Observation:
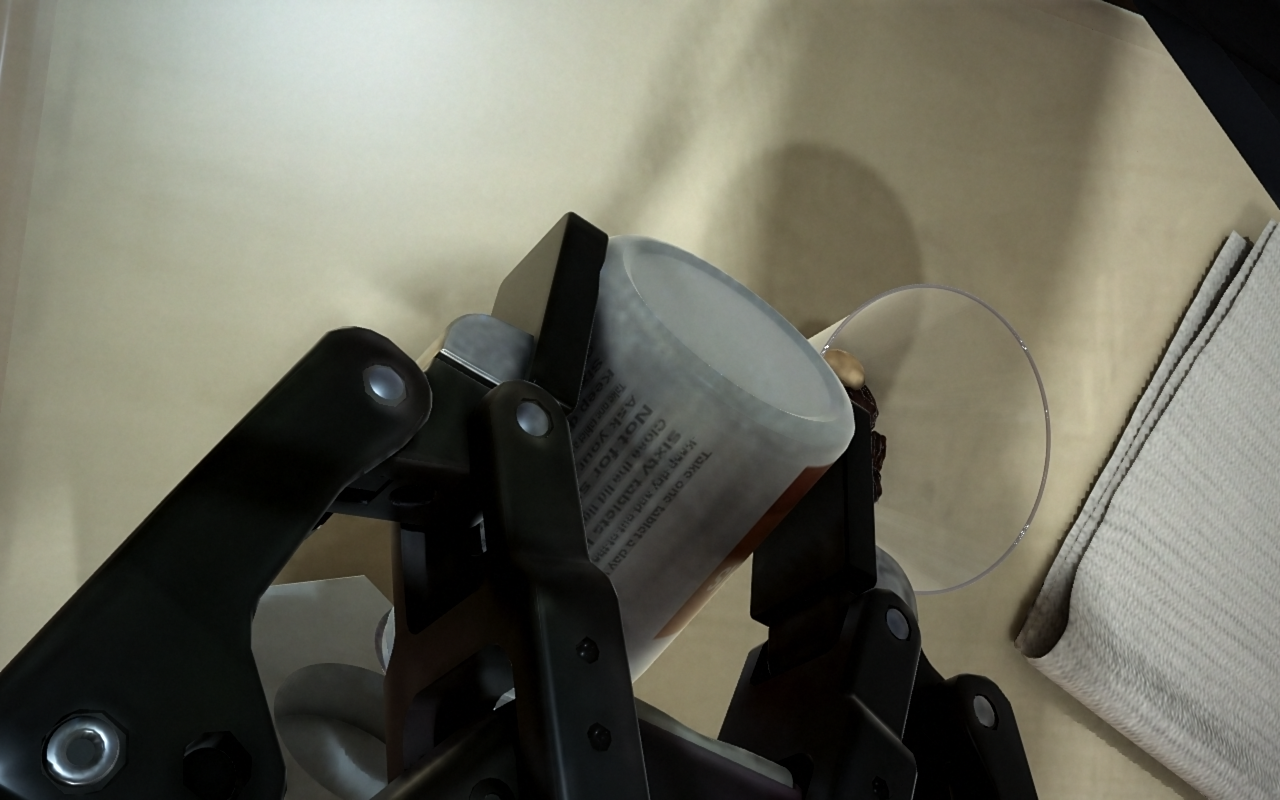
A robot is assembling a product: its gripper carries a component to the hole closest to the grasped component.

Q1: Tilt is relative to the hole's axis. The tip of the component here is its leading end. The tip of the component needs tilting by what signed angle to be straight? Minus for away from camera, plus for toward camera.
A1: +12°
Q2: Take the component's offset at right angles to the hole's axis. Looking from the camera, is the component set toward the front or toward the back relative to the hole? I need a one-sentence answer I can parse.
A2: It is set toward the back.
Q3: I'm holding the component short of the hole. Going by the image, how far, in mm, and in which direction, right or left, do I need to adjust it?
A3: 8 mm, left
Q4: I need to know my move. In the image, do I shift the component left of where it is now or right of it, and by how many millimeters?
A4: Left of it, 8 mm
